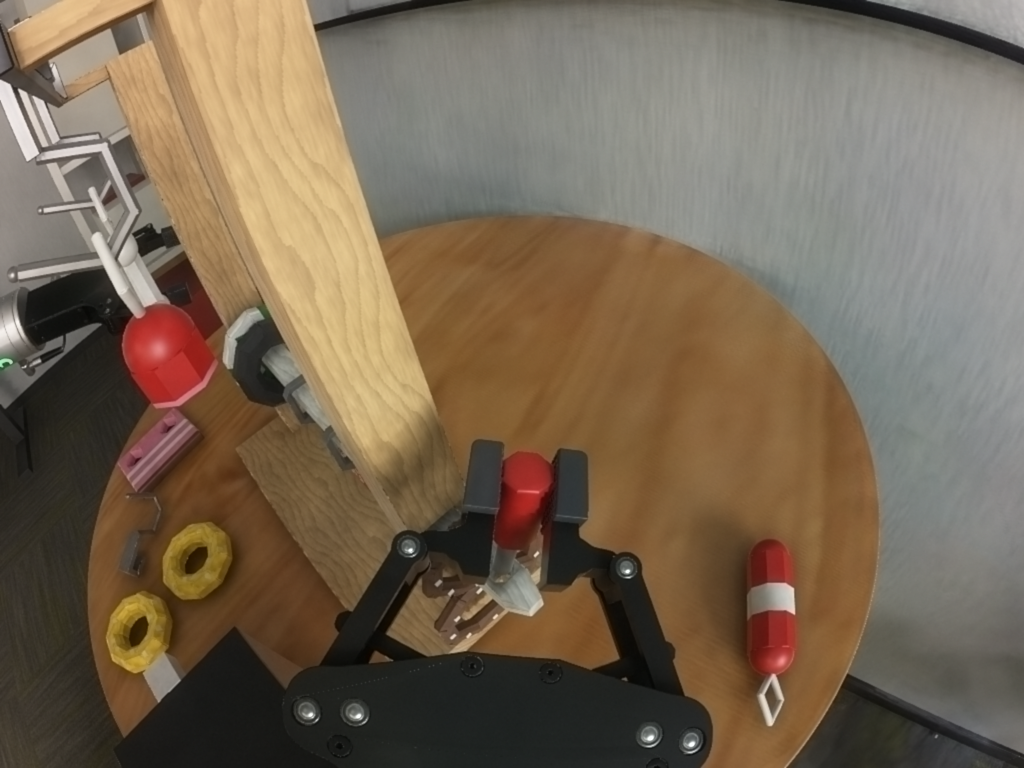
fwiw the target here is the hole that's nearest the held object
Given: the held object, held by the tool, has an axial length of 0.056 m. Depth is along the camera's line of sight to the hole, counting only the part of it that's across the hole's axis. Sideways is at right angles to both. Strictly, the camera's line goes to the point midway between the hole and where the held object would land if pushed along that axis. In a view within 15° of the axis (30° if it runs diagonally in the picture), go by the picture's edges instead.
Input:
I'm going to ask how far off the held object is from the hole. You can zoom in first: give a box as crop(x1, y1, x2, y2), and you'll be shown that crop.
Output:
crop(450, 500, 550, 600)
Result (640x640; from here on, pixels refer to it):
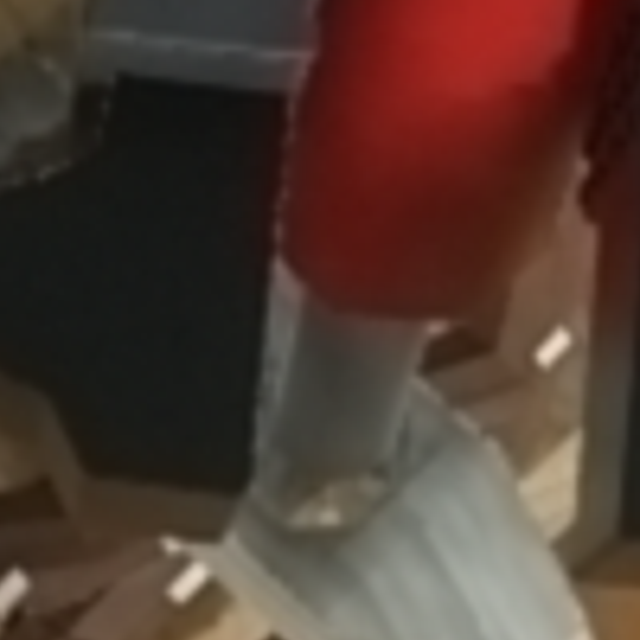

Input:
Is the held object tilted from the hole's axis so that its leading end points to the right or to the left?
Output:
left

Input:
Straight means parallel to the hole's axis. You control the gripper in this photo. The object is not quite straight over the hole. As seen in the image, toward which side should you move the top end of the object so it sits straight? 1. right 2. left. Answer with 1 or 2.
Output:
2

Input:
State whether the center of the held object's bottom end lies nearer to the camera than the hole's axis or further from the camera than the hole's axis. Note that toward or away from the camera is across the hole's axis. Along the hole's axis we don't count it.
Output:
nearer

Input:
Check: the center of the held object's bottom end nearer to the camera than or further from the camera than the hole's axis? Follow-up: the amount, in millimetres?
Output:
1.2 mm nearer
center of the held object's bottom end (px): [322, 460]
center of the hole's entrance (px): [317, 452]
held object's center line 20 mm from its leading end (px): [374, 273]
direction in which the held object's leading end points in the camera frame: [-0.14, 0.72, 0.68]
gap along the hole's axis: 1.3 mm
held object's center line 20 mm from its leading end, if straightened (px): [251, 282]
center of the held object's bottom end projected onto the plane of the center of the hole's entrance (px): [326, 470]
